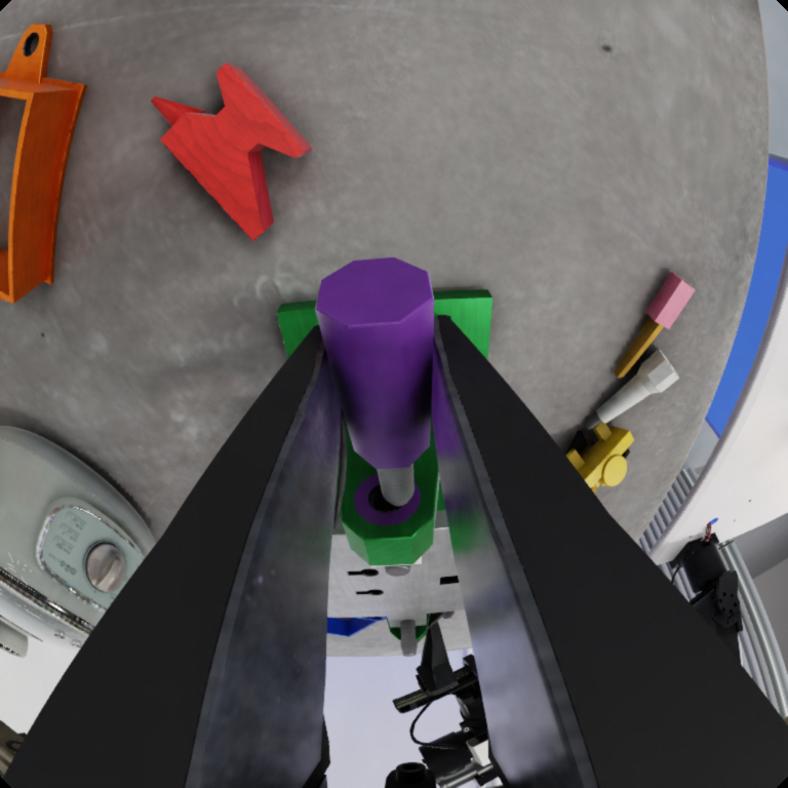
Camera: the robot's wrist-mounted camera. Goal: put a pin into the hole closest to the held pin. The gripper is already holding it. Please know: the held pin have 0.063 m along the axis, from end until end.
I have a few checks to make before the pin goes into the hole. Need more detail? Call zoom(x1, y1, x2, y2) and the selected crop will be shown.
zoom(290, 350, 490, 550)
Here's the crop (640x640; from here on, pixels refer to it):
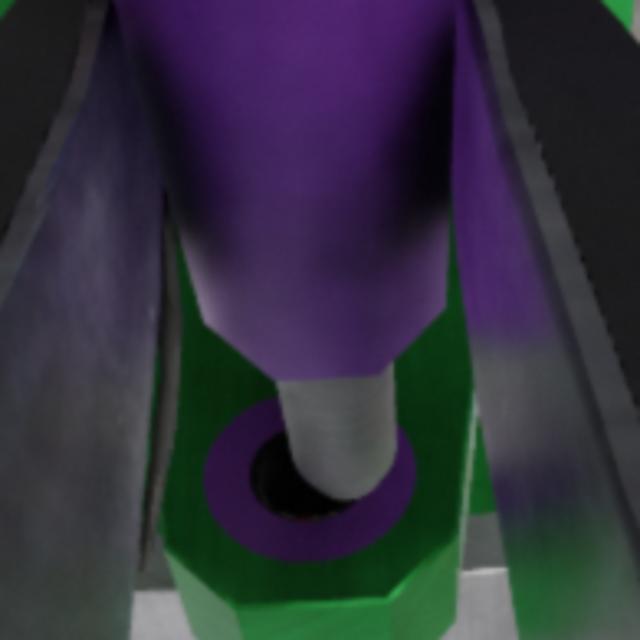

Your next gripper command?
Tilt the pin's tail end 14° away from the viewer, pivoting on its leading end. Shift the pin 3.0 mm to the left and 3.3 mm away from the viewer. Then push it straight in.
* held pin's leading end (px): [346, 466]
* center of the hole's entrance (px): [309, 472]
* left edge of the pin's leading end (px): [305, 472]
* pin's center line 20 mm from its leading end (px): [332, 348]
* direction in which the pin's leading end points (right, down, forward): [0.06, 0.62, 0.78]
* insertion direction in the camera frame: [0.08, 0.78, 0.62]
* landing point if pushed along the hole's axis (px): [350, 499]
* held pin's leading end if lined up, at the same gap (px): [304, 439]
